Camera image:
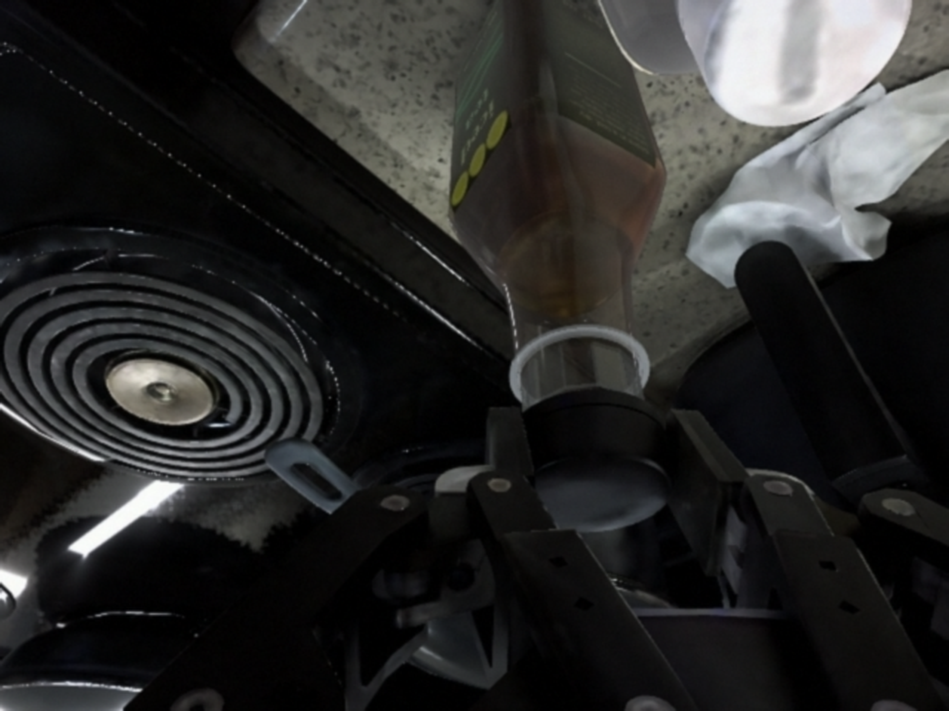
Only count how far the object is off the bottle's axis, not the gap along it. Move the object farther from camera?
Yes
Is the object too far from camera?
No
